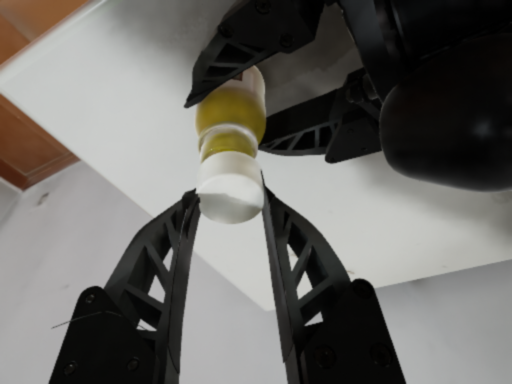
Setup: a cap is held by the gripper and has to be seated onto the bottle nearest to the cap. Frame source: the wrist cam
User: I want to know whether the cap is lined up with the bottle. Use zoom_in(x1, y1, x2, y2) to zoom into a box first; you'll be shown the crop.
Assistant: zoom_in(160, 120, 270, 230)
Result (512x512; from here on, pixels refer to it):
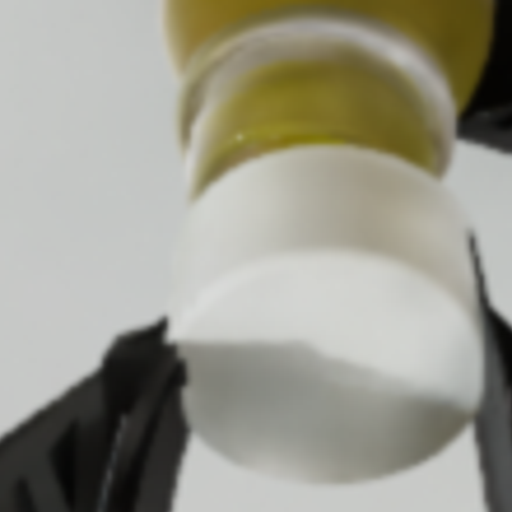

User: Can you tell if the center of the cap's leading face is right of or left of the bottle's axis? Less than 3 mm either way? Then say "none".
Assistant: none

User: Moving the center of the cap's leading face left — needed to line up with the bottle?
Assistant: yes

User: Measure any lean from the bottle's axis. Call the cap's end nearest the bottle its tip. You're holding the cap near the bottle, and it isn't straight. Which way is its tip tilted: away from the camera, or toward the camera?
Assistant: away

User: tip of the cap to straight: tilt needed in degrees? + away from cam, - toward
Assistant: -5°

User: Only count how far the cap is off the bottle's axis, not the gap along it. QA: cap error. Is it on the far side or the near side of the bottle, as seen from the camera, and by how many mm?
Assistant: Near side, 3.0 mm

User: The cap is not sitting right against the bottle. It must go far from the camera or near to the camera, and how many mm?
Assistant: Far from the camera, by 3.0 mm.

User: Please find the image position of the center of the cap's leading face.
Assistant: (329, 268)

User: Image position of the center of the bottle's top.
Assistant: (313, 223)

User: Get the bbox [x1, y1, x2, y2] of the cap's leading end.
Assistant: [174, 142, 481, 377]

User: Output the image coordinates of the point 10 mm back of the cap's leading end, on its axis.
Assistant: (329, 334)

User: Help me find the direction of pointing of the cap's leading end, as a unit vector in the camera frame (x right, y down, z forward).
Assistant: [-0.06, -0.68, 0.73]

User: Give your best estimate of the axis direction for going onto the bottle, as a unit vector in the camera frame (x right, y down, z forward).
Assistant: [0.00, -0.73, 0.68]

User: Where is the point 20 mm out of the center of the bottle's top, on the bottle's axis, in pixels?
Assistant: (300, 360)

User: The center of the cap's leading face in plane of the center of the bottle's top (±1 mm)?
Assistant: no

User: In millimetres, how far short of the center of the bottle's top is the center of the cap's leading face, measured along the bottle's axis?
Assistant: 9.7 mm

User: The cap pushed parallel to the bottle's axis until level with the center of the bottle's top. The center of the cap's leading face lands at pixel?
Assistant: (334, 204)

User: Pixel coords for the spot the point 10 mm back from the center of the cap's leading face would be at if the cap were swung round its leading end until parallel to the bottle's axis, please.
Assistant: (323, 339)

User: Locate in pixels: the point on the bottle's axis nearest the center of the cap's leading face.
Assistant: (307, 286)
